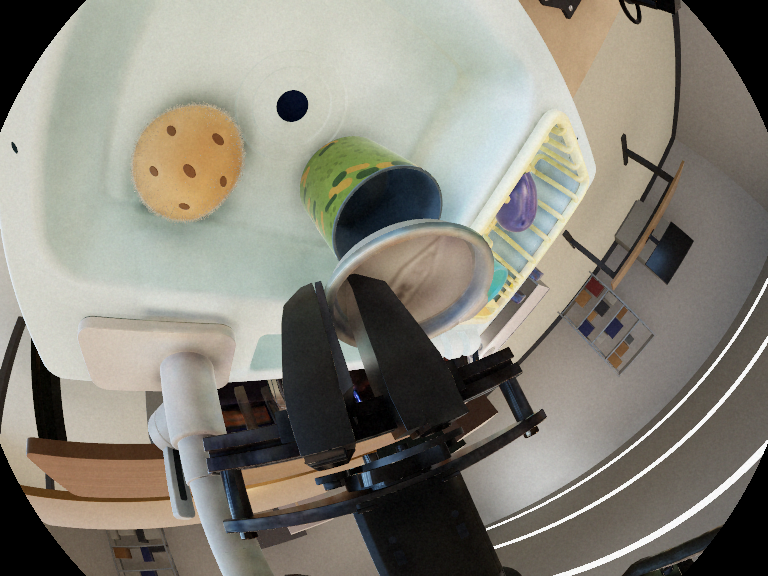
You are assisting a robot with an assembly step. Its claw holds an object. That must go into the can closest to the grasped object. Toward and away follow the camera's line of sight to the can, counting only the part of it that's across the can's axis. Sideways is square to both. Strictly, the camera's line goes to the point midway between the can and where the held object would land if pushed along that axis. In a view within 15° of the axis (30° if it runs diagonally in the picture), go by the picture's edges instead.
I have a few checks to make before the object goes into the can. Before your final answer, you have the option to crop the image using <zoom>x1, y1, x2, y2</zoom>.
<zoom>110, 0, 510, 400</zoom>
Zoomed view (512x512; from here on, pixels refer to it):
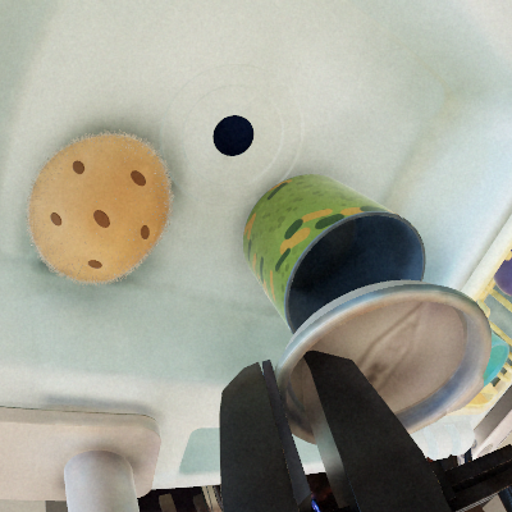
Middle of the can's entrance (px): [361, 288]
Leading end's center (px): [380, 362]
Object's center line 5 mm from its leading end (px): [386, 375]
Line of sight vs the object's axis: 52°
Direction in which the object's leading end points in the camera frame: [-0.27, -0.72, 0.63]
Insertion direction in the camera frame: [-0.49, -0.64, 0.60]
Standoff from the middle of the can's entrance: 39.6 mm
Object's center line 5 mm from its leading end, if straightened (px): [390, 373]
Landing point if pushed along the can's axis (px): [321, 294]

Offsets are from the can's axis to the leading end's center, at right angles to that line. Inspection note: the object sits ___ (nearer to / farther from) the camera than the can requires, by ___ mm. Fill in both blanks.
Nearer to, 12.0 mm

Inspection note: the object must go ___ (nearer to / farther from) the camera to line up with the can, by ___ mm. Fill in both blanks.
Farther from, 12.0 mm

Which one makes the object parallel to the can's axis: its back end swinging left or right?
Right

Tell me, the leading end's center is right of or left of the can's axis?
Left

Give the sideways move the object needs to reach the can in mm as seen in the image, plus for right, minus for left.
+12.3 mm
